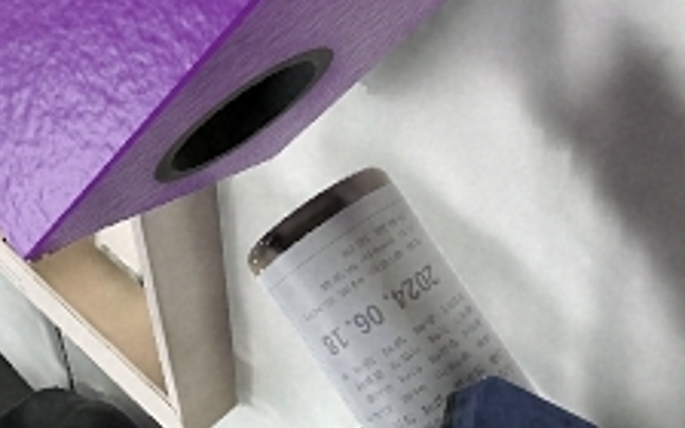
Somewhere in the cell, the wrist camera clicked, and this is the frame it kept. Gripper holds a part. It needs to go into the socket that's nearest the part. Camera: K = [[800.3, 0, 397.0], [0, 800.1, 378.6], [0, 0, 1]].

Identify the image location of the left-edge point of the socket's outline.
(173, 170)
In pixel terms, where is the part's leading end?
(311, 210)
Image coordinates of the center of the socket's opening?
(245, 117)
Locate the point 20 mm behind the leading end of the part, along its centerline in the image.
(391, 326)
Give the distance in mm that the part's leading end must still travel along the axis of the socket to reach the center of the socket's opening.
16 mm
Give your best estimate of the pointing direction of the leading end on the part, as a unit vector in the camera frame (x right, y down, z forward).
[-0.57, -0.82, -0.10]
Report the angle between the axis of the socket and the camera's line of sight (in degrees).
78
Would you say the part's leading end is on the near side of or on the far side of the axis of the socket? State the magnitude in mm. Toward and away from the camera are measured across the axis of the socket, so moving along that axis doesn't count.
3 mm to the near side
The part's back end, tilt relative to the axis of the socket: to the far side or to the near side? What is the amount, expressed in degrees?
3° to the near side
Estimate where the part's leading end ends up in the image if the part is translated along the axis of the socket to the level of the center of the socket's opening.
(243, 114)
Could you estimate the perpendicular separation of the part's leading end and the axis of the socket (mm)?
3
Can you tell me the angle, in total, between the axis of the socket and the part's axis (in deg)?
3
